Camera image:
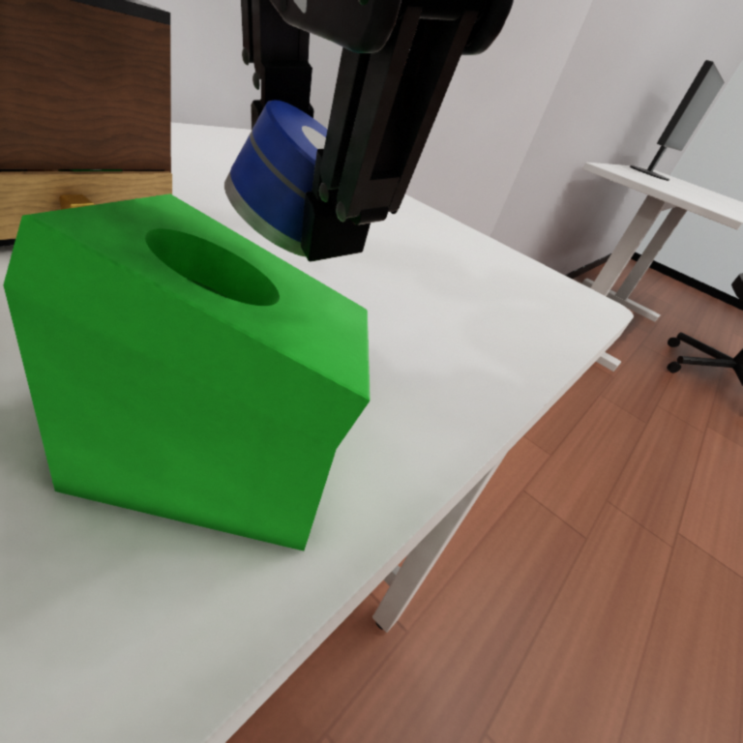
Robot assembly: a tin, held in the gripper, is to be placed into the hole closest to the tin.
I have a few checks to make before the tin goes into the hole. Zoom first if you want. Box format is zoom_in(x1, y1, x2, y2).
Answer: zoom_in(80, 50, 410, 380)
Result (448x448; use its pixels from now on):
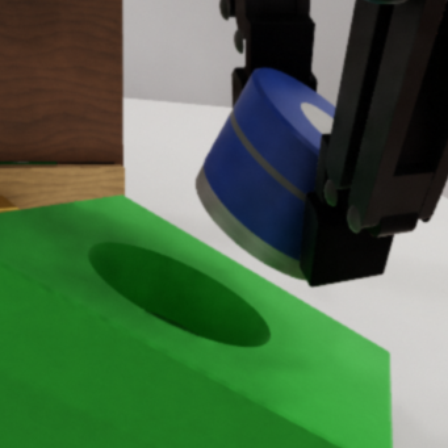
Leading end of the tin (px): x=268, y=225
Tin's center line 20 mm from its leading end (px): x=314, y=156
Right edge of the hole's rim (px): x=270, y=336
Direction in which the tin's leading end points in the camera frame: [-0.62, 0.59, 0.51]
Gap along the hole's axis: 22.3 mm
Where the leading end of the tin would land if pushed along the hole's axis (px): x=229, y=304
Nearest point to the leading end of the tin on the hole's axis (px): x=226, y=208
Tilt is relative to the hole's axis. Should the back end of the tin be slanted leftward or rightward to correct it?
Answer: It should be slanted leftward.
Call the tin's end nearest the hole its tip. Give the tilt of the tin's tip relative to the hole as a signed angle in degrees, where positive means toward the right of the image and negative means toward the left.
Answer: -6°
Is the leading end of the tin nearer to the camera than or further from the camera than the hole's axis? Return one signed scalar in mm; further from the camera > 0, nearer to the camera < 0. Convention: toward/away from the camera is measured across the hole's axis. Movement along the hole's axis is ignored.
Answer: 8.1
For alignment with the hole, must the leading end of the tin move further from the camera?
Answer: No
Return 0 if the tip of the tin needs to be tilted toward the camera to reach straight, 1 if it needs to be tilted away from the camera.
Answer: 0
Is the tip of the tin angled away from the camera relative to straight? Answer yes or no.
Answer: yes
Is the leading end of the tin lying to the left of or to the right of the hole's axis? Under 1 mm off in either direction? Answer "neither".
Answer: Right
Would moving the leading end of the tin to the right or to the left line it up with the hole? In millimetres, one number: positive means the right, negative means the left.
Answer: -9.9
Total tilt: 15°
